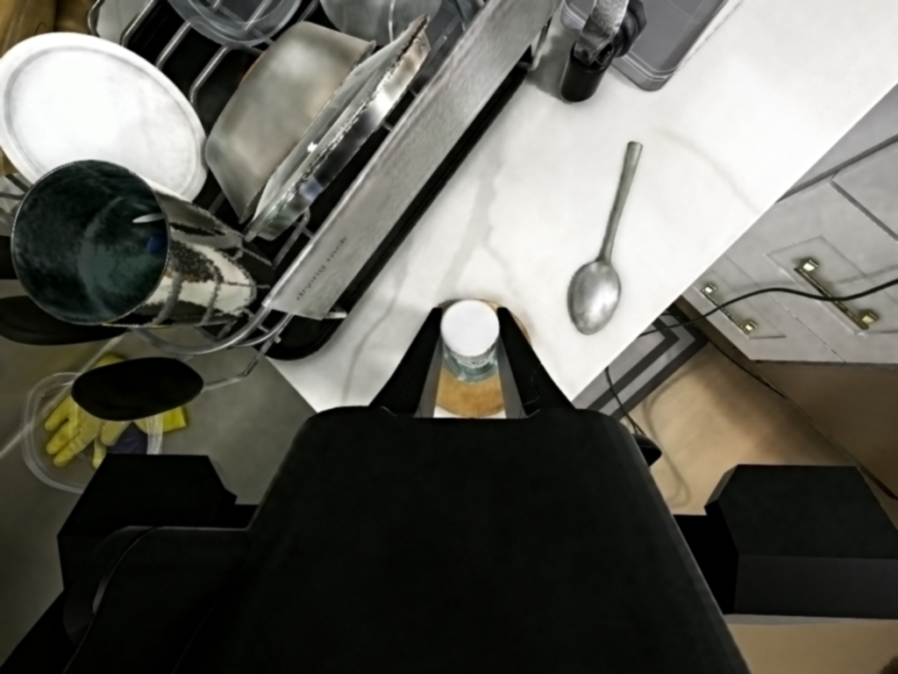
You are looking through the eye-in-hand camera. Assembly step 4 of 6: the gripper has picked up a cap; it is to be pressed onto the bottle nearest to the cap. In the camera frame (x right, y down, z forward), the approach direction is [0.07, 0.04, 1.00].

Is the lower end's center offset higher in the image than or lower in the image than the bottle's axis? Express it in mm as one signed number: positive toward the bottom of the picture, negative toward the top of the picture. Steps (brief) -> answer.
Lower end at (470, 336), bottle at (472, 347)
Gap along the axis ≈ 2.4 mm
Pushed straight on, it lands at (470, 336)
Its miss has a component of 11.2 px toward the top of the picture
Scale that way ≈ 2.29 px/mm
Offset = 11.2 / 2.29 = 4.9 mm
So: -4.9
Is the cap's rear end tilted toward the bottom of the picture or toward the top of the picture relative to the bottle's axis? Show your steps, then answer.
Lower end at (470, 336)
20 mm back along its center line: (469, 327)
If it were straight, that would be at (469, 334)
The difference has a component of 6.6 px toward the top of the picture
At about 2.64 px/mm, that's 6.6 / 2.64 = 2.5 mm
Its rear end leans asin(2.5 / 20) = 7° that way, so its lower end points toward the bottom of the picture
So: Up
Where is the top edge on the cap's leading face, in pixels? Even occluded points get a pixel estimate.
(470, 310)
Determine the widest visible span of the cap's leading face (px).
53
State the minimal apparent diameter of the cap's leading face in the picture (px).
52
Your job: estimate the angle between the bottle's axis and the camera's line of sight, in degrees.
1
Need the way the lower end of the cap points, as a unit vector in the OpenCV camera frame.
[0.07, 0.17, 0.98]
